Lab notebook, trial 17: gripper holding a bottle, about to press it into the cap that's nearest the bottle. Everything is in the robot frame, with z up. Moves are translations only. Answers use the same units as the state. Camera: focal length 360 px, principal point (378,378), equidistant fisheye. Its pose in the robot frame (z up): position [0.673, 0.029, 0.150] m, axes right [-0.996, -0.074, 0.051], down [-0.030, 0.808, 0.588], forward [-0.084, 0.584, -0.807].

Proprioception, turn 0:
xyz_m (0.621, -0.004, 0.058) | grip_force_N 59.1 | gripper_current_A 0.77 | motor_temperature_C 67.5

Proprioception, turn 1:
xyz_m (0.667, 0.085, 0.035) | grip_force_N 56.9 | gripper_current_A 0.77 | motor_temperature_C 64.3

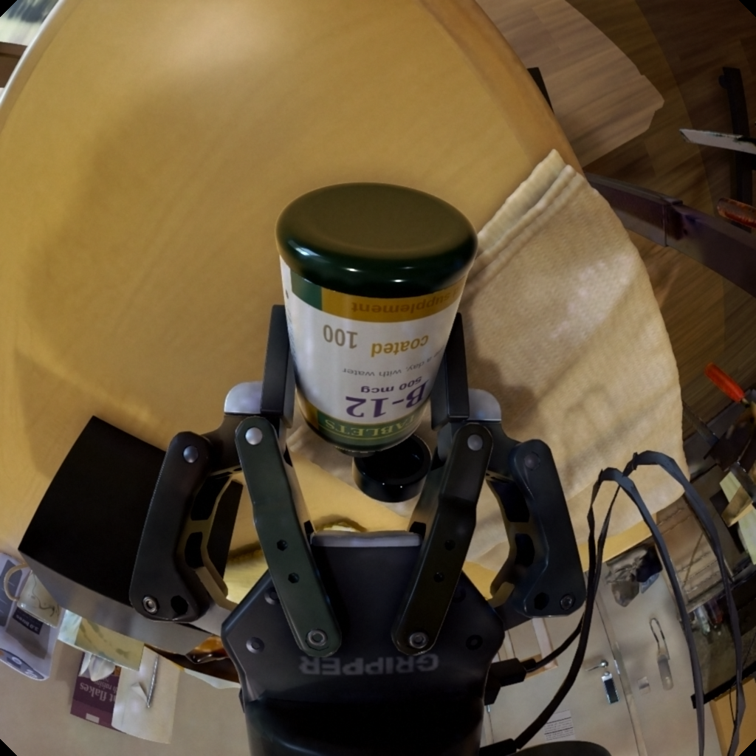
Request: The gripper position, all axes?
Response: (0.667, 0.085, 0.035)
